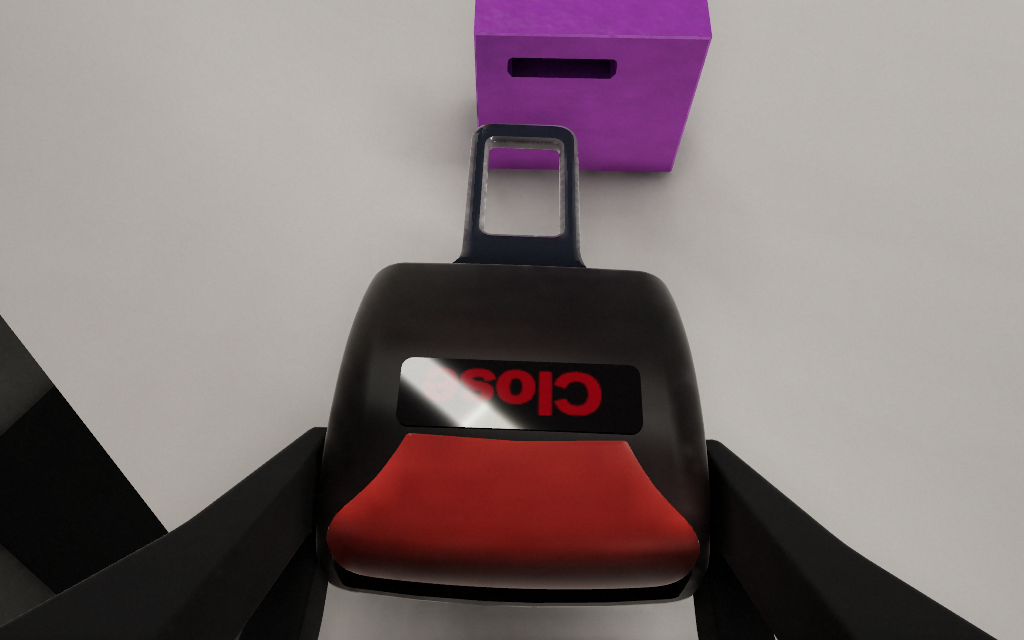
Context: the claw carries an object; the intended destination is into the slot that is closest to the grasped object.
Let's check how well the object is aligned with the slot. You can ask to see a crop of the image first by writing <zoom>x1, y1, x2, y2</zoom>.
<zoom>230, 0, 860, 630</zoom>
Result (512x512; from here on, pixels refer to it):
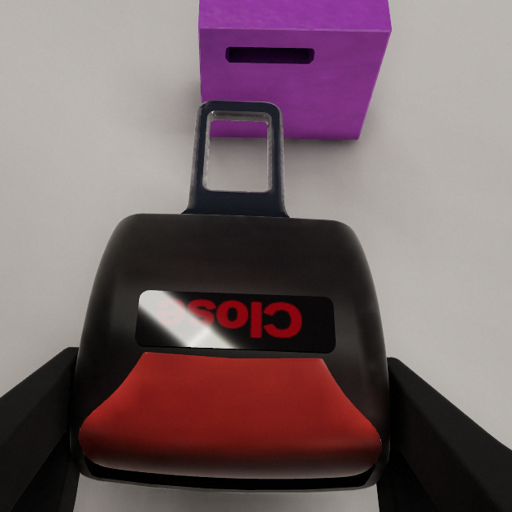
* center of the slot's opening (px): [269, 55]
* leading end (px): [239, 104]
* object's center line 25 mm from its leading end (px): [237, 183]
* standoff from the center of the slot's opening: 19 mm
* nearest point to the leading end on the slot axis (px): [270, 116]

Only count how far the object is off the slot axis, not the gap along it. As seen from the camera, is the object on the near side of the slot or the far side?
near

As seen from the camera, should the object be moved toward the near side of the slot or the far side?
far

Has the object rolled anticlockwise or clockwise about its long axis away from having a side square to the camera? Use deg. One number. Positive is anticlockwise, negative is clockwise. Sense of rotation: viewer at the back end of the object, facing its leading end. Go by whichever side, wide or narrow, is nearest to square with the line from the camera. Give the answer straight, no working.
-1

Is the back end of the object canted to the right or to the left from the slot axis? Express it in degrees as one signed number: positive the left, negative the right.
1

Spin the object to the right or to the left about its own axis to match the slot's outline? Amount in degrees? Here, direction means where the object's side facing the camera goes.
0 degrees

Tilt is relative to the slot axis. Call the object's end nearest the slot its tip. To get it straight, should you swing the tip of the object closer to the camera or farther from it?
closer

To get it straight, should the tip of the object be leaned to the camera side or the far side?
Lean it 9° to the camera side.
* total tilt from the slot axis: 9 degrees
